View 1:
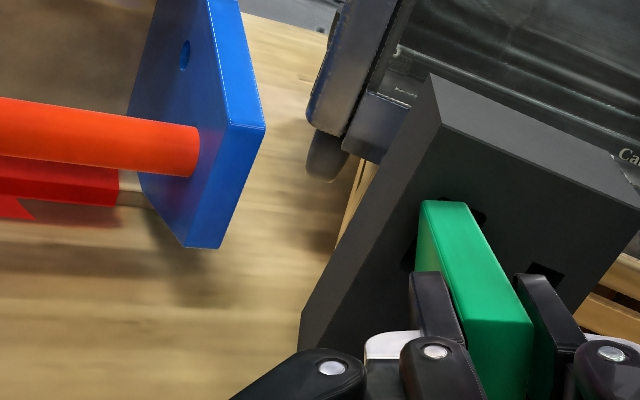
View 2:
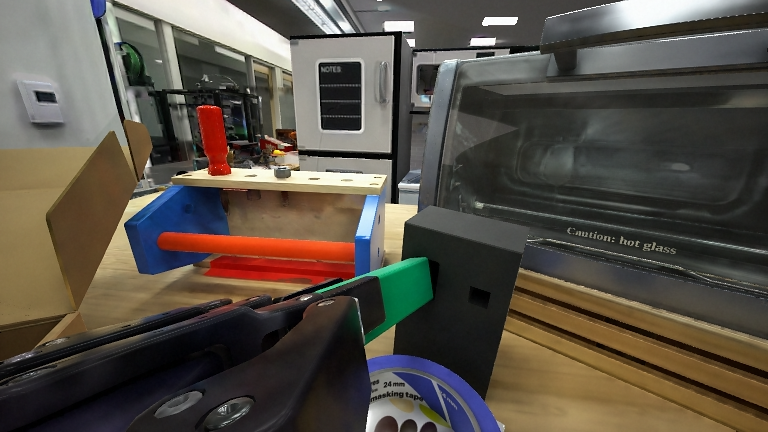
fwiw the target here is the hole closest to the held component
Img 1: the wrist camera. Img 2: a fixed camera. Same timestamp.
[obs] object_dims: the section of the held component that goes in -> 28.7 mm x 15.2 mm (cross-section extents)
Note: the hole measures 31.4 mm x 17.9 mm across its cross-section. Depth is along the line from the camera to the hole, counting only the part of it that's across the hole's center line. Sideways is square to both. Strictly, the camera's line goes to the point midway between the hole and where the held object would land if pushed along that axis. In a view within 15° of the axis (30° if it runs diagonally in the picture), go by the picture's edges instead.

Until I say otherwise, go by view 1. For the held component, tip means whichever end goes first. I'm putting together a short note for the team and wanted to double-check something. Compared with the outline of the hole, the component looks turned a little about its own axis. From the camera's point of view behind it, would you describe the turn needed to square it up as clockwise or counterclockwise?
Clockwise

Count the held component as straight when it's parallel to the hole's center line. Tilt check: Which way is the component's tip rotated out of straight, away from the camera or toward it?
The tip is rotated 13° away from the camera.

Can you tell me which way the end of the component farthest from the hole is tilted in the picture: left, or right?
Right

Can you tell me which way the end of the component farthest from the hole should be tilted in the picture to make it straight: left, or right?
Left

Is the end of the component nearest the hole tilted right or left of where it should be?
left

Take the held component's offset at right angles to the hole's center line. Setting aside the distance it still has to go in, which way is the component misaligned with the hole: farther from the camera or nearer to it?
Nearer

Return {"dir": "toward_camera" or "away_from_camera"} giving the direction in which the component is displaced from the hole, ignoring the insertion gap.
{"dir": "toward_camera"}

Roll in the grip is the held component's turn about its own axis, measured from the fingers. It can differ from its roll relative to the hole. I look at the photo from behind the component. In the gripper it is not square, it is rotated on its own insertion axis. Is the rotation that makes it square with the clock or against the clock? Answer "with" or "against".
against

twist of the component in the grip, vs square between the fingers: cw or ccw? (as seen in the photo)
cw
